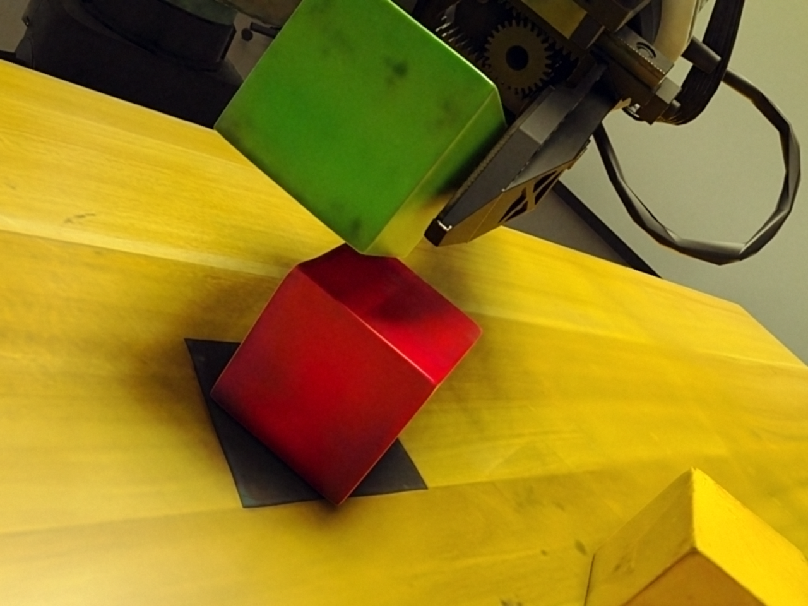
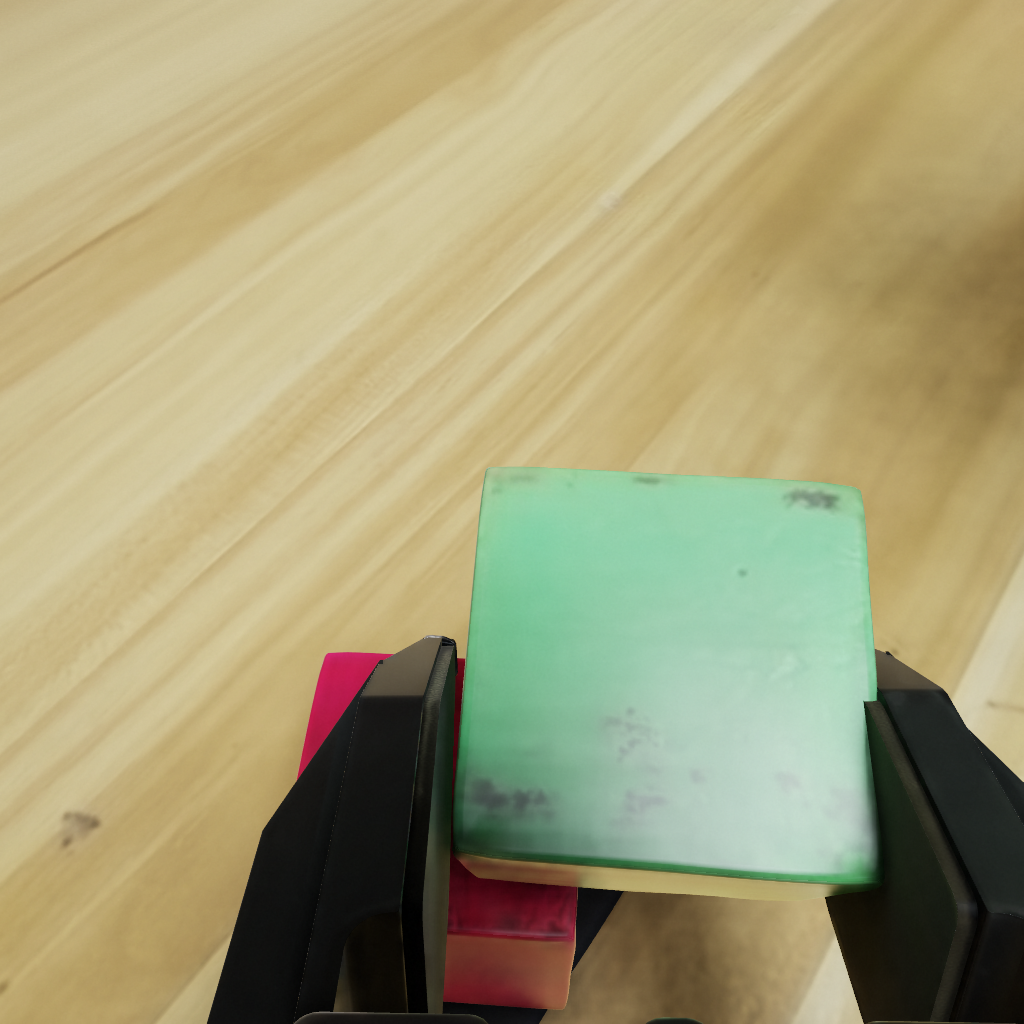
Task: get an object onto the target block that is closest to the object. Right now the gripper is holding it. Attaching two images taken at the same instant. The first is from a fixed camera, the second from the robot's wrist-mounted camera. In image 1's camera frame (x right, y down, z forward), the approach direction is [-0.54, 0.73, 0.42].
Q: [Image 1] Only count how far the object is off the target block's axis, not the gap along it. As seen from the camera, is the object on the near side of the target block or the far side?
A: far

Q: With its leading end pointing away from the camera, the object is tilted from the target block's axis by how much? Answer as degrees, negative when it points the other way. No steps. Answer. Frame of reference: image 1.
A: -15

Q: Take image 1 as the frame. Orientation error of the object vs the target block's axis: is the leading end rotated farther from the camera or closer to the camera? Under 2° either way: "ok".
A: Closer

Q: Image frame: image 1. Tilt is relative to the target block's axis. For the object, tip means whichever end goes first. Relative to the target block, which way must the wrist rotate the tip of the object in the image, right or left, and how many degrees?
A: Right, 4 degrees

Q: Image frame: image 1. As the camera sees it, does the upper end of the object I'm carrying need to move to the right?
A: No

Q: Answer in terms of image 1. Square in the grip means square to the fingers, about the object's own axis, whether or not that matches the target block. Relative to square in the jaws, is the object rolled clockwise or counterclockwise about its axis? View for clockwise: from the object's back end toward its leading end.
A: Clockwise

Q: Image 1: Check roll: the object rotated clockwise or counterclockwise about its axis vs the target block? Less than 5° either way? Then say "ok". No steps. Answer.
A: ok

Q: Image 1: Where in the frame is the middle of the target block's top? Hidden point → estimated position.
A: (398, 298)

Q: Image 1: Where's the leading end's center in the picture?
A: (318, 201)

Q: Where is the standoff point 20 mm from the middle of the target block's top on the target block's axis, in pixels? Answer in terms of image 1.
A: (449, 229)

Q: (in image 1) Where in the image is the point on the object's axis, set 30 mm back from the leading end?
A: (403, 89)

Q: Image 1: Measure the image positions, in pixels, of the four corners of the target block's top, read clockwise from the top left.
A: (290, 261), (368, 230), (487, 328), (439, 387)

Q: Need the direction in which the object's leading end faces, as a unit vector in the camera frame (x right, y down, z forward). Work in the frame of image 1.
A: [-0.62, 0.76, 0.17]

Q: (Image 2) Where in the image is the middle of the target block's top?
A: (437, 779)

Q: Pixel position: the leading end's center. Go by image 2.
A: (635, 731)

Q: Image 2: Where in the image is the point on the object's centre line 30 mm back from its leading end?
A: (660, 676)

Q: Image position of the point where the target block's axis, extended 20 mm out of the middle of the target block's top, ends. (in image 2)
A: (427, 711)

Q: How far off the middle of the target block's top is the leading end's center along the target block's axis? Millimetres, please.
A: 8 mm

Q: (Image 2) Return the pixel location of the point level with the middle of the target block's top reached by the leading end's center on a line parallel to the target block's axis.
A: (630, 757)

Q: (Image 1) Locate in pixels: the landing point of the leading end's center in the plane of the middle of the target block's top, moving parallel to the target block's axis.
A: (300, 229)

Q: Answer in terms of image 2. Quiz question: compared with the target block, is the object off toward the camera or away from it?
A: Away from it

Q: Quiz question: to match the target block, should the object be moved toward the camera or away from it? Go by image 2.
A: Toward it
